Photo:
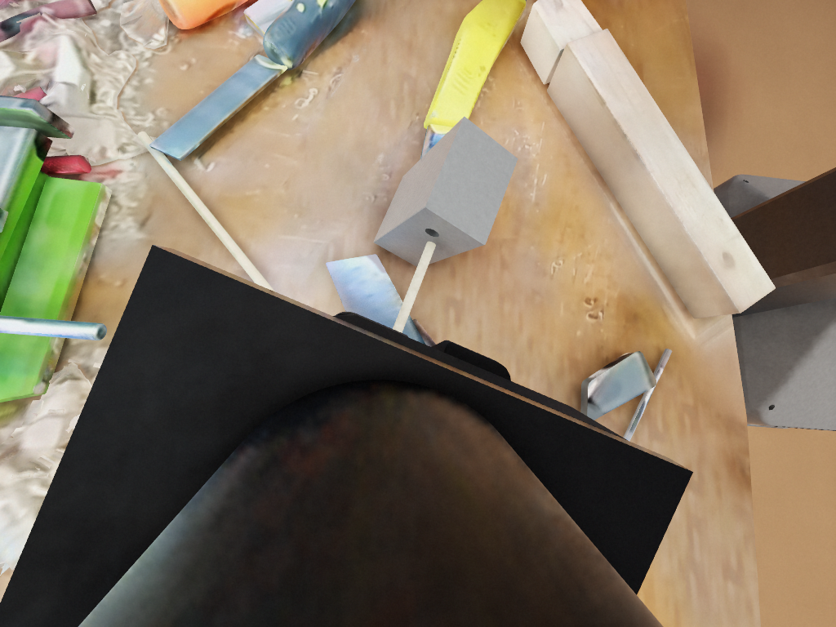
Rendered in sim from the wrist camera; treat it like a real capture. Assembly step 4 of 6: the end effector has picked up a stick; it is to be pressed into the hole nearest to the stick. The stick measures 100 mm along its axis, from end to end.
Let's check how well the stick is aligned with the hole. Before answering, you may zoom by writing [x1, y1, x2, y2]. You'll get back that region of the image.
[370, 200, 470, 300]
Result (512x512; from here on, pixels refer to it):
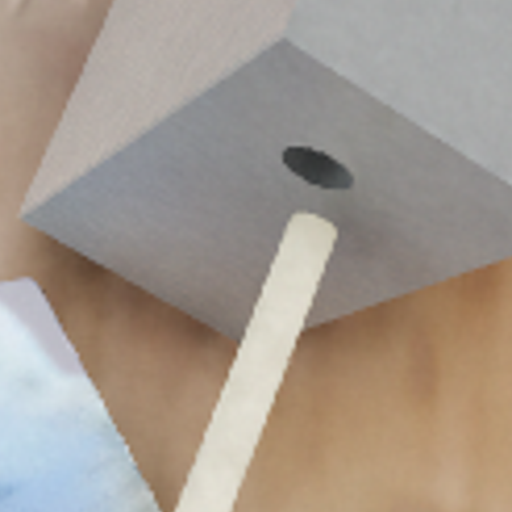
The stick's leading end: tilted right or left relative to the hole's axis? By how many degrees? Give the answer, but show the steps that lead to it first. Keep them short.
Leading end at (313, 226)
20 mm back along its center line: (244, 407)
If it were straight, that would be at (238, 409)
The difference has a component of 4.1 px right
At about 10.49 px/mm, that's 4.1 / 10.49 = 0.4 mm
Its back end leans asin(0.4 / 20) = 1° that way, so its leading end points left
So: Left, 1 degree
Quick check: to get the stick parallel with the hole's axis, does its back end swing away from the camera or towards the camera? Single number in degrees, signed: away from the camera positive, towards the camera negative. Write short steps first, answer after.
If it were straight, the stick would be seen about 67° from end-on
It's seen about 64° from end-on
Its back end leans 67 - 64 = 3° towards the camera, so its leading end points away from the camera
So: 3
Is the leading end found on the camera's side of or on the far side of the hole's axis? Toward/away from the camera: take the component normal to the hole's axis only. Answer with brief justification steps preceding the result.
Leading end at (313, 226), hole at (317, 168)
Gap along the axis ≈ 2.5 mm
Pushed straight in, it lands at (323, 204)
Its miss has a component of 30.3 px away from the camera
Scale that way ≈ 4.3 px/mm
Offset = 30.3 / 4.3 = 7.0 mm
So: Far side
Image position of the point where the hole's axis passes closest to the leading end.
(307, 192)
